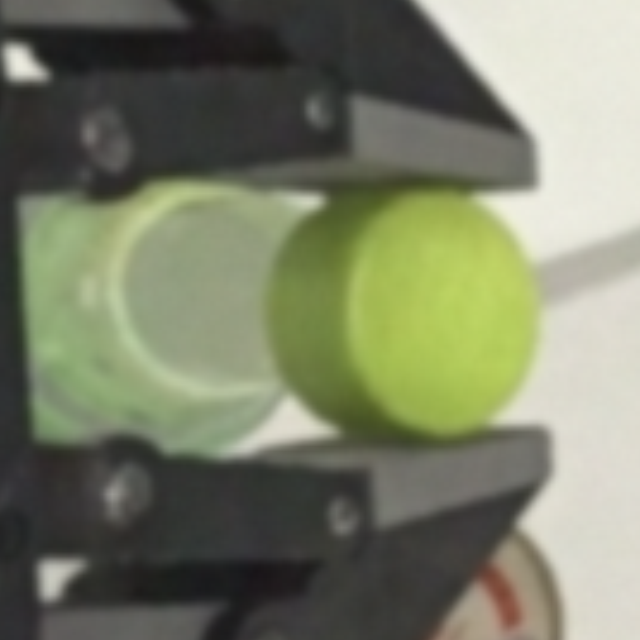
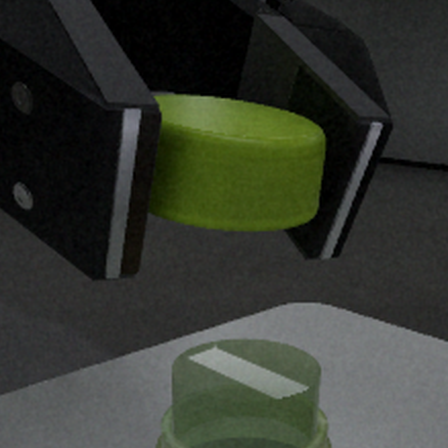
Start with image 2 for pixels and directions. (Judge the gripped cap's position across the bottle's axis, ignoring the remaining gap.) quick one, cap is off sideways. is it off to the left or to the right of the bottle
to the left

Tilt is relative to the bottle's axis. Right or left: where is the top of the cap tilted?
right

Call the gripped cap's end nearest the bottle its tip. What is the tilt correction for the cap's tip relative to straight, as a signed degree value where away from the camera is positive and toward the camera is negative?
-9°
